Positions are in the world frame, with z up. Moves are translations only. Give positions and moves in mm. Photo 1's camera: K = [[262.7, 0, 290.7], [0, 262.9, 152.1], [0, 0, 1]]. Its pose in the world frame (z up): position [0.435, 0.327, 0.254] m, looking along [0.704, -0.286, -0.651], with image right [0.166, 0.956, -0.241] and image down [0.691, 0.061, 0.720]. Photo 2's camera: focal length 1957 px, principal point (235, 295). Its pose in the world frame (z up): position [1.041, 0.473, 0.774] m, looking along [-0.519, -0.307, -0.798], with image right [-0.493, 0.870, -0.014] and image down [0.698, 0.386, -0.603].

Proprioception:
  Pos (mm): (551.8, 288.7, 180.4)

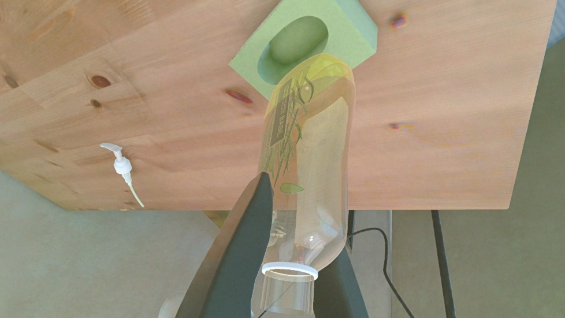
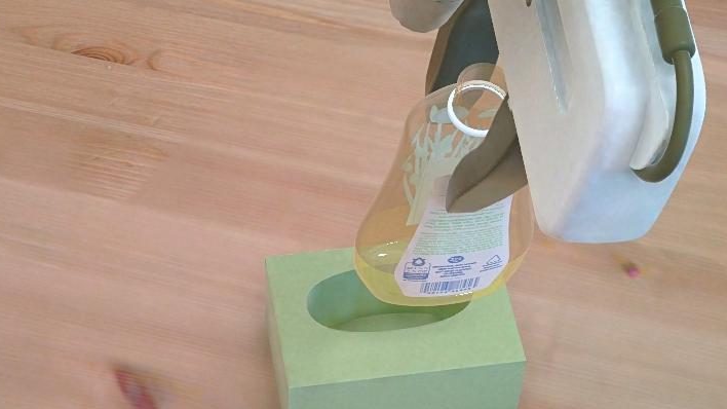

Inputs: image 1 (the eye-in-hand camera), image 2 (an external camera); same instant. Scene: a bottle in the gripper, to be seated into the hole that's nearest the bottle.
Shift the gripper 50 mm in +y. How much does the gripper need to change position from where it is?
(0.0, 50.0, 0.0)
